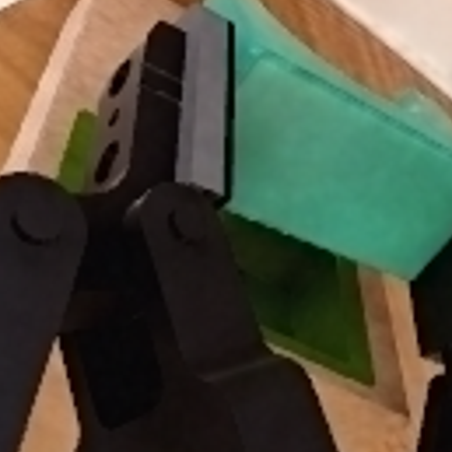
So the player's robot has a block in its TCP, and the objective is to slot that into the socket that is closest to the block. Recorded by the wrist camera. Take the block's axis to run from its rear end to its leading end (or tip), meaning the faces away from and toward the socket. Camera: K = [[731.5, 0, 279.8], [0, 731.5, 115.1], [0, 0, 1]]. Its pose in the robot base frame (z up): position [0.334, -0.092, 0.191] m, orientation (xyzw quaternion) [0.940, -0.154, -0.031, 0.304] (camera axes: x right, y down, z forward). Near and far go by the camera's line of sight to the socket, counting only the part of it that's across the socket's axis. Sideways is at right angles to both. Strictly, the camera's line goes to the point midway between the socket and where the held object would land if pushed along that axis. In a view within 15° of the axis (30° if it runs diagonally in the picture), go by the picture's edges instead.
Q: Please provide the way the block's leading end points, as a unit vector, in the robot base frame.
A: [-0.80, -0.58, 0.18]

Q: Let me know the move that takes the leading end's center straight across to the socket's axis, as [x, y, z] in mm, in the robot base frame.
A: [-0.9, 1.4, 3.8]

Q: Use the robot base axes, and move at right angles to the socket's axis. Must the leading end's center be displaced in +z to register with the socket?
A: yes

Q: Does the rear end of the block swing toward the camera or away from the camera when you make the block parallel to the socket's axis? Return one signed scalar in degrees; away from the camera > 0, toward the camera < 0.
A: -8

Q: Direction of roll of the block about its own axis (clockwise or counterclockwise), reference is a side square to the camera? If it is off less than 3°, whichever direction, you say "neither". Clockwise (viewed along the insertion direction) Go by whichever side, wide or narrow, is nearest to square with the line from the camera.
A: counterclockwise

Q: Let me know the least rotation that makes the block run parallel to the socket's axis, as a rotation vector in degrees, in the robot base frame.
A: [6, -8, -1]

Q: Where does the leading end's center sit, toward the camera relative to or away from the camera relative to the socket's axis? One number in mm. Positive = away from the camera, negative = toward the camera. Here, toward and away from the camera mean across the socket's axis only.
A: +4.1

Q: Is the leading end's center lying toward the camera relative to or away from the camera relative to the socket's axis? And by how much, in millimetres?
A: away, 4.1 mm

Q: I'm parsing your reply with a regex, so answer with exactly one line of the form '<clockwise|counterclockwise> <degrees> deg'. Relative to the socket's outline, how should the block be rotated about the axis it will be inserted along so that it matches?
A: clockwise 9 deg

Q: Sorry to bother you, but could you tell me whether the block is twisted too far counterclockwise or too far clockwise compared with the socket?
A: Counterclockwise

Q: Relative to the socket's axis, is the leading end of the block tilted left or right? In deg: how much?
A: right, 6°

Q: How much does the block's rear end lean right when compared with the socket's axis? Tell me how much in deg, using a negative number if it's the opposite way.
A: -6

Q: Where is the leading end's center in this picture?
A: (277, 193)

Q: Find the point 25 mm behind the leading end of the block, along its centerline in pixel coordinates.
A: (352, 96)

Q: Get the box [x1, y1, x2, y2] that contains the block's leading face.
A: [137, 96, 411, 287]

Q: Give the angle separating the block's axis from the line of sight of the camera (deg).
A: 67°

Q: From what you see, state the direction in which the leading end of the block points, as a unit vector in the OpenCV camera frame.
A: [-0.57, 0.76, 0.30]

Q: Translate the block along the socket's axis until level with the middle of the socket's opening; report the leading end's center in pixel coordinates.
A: (234, 237)

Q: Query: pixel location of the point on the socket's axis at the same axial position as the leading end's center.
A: (271, 203)

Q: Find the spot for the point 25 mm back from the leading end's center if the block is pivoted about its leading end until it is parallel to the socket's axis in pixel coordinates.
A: (359, 110)

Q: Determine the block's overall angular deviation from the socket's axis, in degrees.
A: 10°
